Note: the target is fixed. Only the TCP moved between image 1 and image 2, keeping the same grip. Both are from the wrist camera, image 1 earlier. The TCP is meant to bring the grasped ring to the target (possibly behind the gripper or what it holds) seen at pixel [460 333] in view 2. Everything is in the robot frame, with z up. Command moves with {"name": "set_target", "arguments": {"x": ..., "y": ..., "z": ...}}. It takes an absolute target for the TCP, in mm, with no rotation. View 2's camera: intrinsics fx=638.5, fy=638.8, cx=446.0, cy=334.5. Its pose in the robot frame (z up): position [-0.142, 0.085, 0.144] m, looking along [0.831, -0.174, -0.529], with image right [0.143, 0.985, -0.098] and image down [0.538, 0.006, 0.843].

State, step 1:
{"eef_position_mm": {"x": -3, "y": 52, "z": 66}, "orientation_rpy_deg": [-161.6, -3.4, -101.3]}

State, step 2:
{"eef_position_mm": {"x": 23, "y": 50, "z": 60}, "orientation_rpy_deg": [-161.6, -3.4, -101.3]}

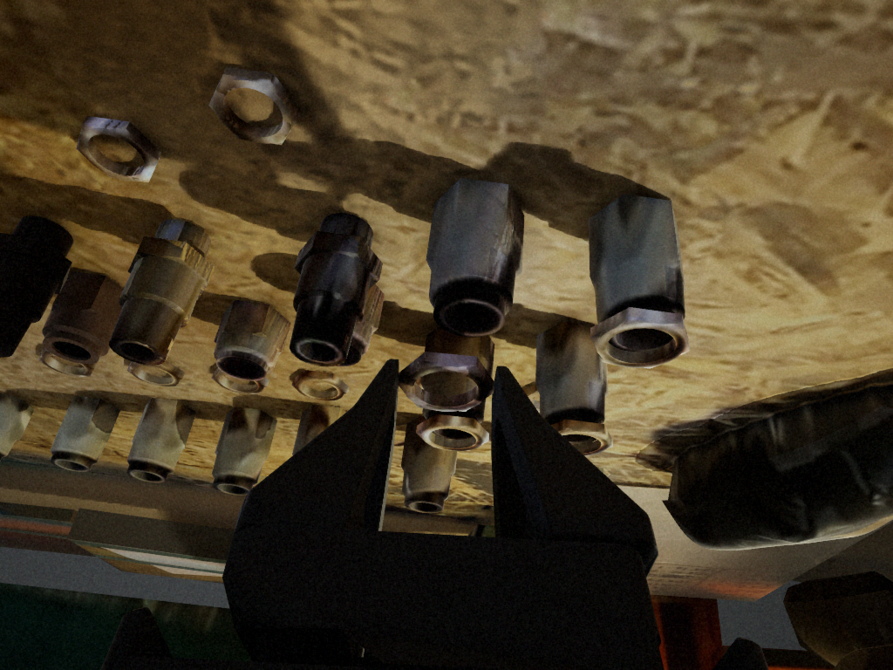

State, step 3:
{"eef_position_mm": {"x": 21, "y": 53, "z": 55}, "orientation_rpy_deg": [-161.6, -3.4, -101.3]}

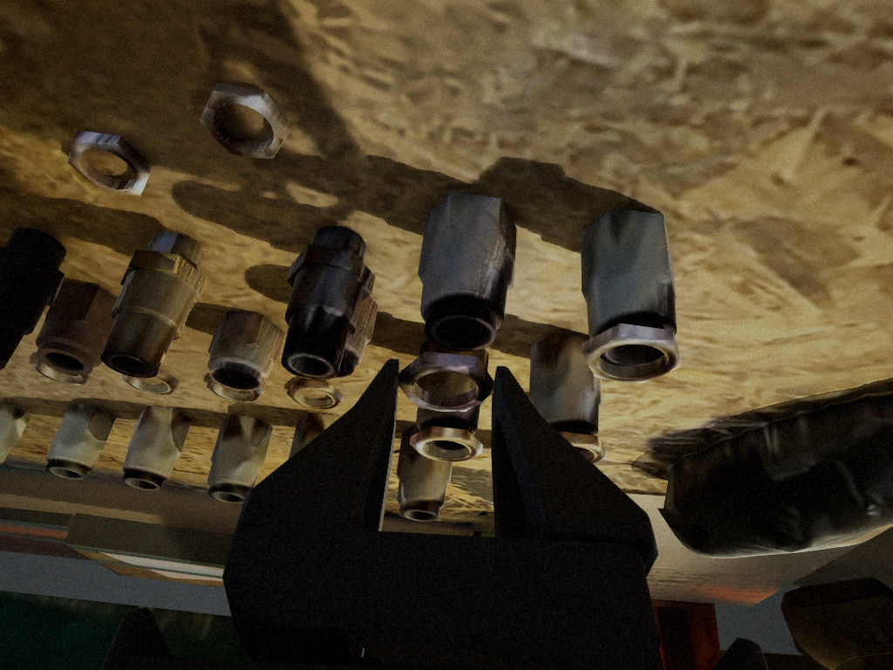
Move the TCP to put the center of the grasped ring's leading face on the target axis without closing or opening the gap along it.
{"name": "set_target", "arguments": {"x": 13, "y": 57, "z": 55}}

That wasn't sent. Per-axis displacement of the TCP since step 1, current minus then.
{"x": 24, "y": 1, "z": -11}
